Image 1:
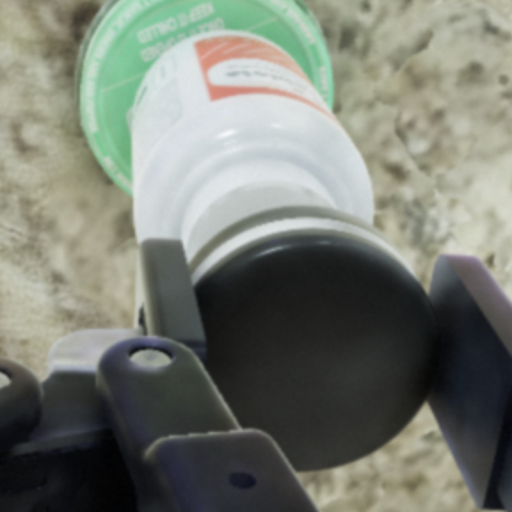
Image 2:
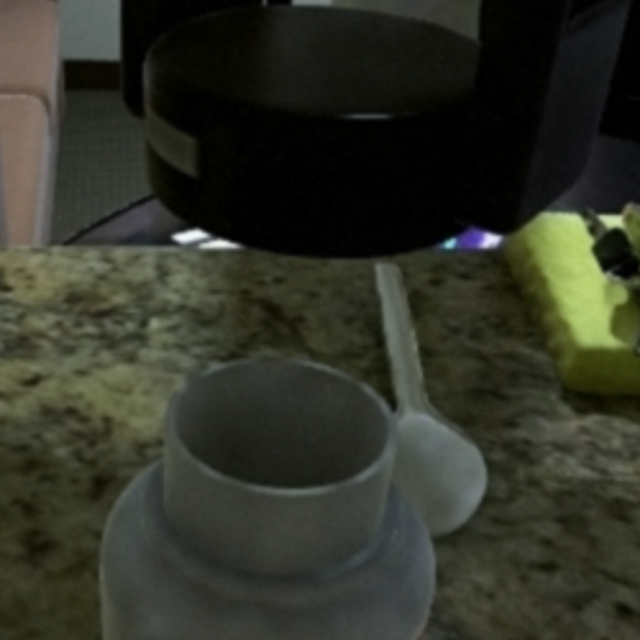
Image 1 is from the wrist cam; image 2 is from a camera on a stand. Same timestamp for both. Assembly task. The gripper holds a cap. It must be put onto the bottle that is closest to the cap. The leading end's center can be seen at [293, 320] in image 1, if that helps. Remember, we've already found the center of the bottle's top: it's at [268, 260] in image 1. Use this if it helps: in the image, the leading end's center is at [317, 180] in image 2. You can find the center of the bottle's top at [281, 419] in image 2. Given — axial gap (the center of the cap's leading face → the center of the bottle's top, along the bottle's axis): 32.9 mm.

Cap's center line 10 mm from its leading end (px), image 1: [303, 350]
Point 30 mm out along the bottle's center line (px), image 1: [291, 329]
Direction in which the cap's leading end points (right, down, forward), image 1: [-0.01, -0.38, 0.92]
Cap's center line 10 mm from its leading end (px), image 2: [325, 94]
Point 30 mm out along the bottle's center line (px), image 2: [303, 212]
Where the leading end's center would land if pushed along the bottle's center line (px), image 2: [291, 408]
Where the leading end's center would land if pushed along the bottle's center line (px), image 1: [267, 244]
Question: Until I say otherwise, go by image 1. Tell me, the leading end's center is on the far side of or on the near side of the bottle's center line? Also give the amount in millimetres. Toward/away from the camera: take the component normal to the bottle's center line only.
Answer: Near side, 3.0 mm
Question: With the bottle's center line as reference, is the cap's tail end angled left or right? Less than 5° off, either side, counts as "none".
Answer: none
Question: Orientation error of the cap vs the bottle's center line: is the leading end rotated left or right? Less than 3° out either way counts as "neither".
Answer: neither
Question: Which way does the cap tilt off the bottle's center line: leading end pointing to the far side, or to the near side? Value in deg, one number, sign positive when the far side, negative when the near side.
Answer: -1
